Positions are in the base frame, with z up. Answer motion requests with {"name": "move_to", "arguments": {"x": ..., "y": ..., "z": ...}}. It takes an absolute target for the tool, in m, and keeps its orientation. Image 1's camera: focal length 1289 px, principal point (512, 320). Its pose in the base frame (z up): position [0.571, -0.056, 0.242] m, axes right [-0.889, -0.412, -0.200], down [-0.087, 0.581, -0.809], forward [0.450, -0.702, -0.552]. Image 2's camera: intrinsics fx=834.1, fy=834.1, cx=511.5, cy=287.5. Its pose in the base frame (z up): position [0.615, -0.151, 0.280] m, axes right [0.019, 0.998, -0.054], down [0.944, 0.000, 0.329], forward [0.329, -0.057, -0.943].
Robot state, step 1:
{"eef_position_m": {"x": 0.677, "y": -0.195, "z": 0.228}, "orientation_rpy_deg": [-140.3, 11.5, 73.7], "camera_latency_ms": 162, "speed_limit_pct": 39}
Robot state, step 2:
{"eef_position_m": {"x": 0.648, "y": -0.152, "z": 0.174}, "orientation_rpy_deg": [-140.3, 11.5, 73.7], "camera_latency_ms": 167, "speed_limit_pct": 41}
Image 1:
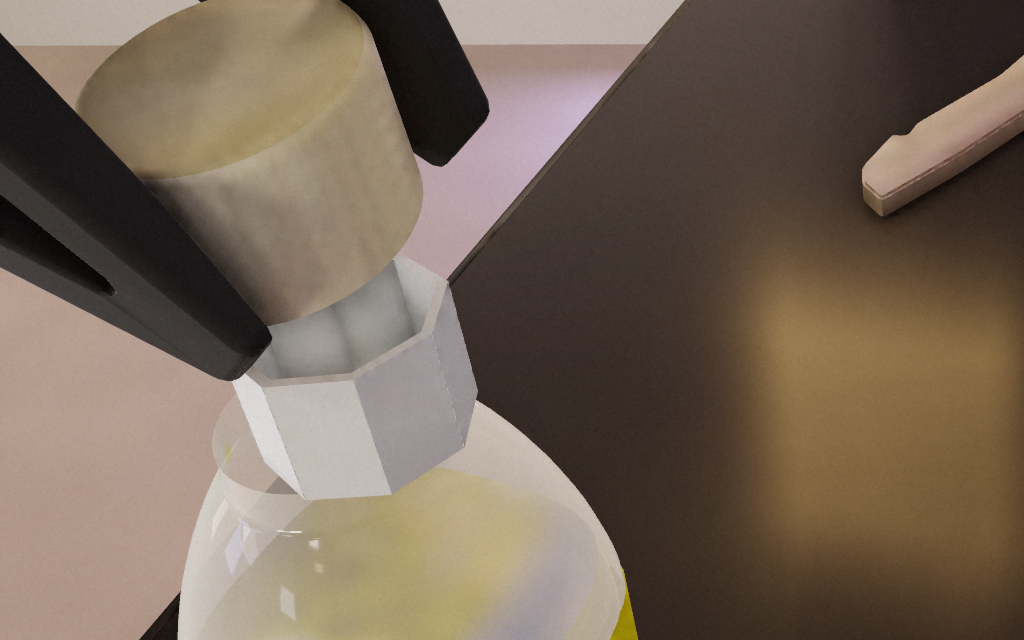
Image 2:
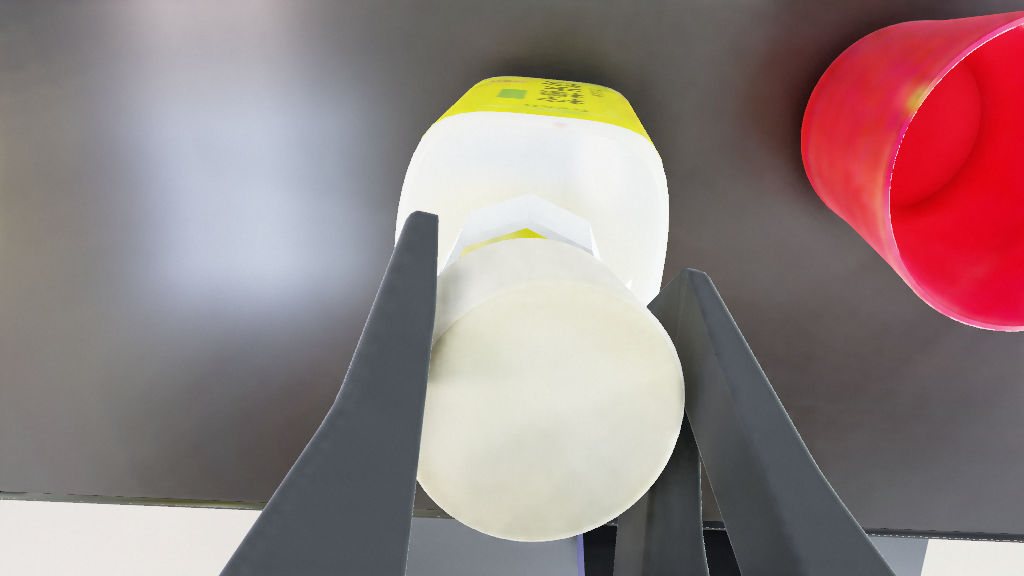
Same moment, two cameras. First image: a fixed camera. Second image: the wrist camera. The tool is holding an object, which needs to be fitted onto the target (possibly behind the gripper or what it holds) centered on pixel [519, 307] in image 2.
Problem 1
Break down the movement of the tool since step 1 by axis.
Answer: {"x": -0.029, "y": 0.043, "z": -0.054}

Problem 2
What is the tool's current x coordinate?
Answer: 0.648 m

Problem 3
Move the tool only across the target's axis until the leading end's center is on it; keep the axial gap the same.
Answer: {"name": "move_to", "arguments": {"x": 0.646, "y": -0.153, "z": 0.174}}

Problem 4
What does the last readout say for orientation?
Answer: [-140.3, 11.5, 73.7]
